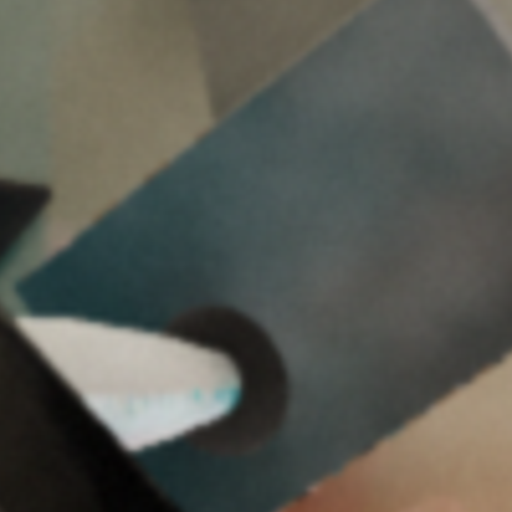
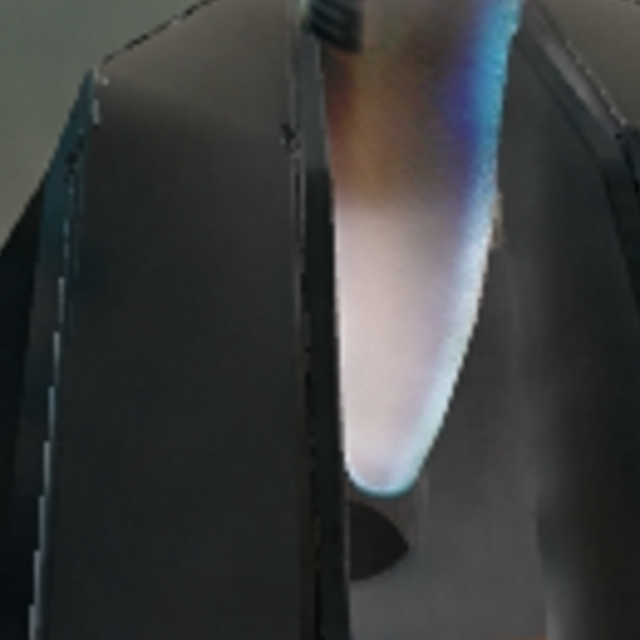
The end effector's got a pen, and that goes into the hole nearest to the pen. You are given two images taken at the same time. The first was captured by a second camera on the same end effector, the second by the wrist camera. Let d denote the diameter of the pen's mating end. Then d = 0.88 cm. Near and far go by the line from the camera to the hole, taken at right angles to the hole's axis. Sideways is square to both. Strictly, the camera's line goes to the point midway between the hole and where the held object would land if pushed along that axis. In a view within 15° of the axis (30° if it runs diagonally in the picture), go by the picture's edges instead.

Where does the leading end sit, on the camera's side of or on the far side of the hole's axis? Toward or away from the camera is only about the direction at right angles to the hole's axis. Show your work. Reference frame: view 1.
View 1: leading end at [219, 383], hole at [219, 381]
View 2: leading end at [382, 471], hole at [339, 489]
Let g be the gap along the axis, d the offset away from view 1's camera, and s the offset downward in view 1
s ≈ 0.1 mm
In view 1 it looks 0.0 mm out along the axis: 0.52 g + 0.85 d = 0.0
In view 2 it looks 2.3 mm across the axis (right is positive): -1.0 d + 0.04 s = 2.3
Solving: g = 3.8 mm, d = -2.3 mm
Final answer: Camera's side

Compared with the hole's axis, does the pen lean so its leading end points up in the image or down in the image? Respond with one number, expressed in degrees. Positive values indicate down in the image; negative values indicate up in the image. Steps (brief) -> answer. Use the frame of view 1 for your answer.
Leading end at [219, 383]
10 mm back along its center line: [128, 389]
If it were straight, that would be at [142, 426]
The difference has a component of 39.4 px up in the image
At about 16.98 px/mm, that's 39.4 / 16.98 = 2.3 mm
Its tail end leans asin(2.3 / 10) = 13° that way, so its leading end points down in the image
Final answer: +13
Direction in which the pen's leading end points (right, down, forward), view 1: [0.57, 0.08, 0.82]
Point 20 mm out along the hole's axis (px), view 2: [341, 370]
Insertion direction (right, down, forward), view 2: [0.04, 0.56, 0.83]
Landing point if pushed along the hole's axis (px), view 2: [381, 491]
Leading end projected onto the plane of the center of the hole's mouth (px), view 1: [247, 367]
